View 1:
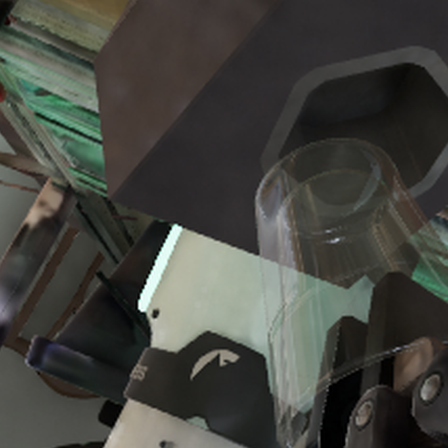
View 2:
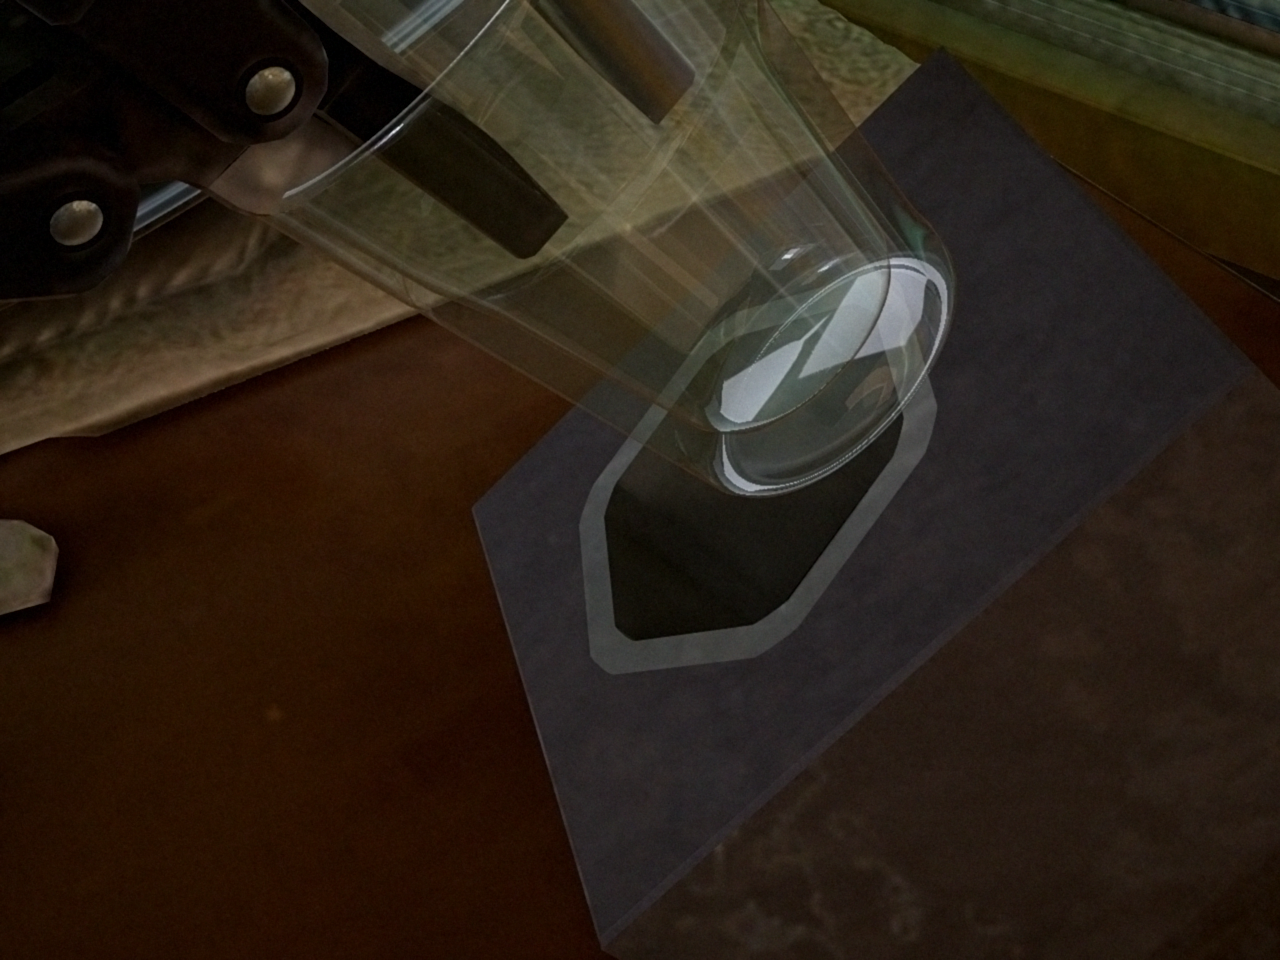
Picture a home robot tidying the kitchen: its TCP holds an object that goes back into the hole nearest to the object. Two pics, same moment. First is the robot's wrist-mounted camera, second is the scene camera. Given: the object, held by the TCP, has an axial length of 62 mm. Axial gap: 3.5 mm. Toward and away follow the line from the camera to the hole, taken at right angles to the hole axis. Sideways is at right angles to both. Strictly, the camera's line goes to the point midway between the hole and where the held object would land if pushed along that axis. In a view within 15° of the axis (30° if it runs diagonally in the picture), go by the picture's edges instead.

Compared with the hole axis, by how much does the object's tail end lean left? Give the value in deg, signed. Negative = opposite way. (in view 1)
-1
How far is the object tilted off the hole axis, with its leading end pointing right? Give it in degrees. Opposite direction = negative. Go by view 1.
-1
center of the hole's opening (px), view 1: (370, 140)
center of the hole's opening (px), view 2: (743, 470)
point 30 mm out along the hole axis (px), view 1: (406, 231)
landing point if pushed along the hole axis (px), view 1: (320, 177)
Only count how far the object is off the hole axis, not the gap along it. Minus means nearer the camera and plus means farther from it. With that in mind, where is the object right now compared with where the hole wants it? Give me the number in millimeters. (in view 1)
+6.1 mm
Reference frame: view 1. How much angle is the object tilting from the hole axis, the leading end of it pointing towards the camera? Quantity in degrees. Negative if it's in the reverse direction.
4
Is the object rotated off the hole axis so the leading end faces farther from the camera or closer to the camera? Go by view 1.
closer
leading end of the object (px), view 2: (832, 369)
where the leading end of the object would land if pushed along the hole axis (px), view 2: (852, 387)
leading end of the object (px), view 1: (324, 187)
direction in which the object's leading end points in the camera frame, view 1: [-0.29, -0.82, 0.50]
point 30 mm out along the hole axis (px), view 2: (558, 323)
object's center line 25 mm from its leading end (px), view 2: (679, 227)
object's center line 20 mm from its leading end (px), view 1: (346, 249)
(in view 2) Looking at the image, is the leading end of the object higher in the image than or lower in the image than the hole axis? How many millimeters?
14.9 mm higher
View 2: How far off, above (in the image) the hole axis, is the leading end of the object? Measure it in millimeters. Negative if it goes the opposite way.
14.9
